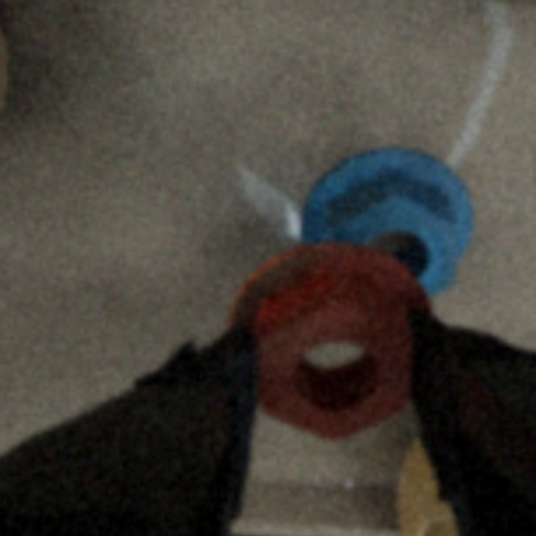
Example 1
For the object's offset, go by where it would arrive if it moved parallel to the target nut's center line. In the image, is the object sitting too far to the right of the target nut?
No
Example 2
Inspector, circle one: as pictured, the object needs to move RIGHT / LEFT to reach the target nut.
Right
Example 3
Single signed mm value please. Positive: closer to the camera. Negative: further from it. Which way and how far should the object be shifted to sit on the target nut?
-3.3
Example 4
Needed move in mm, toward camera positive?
-3.3 mm
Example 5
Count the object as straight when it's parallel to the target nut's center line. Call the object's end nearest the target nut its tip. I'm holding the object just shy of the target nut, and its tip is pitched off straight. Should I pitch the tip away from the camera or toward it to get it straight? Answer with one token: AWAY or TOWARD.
TOWARD
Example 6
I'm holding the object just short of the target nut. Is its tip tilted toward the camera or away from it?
Away from the camera.
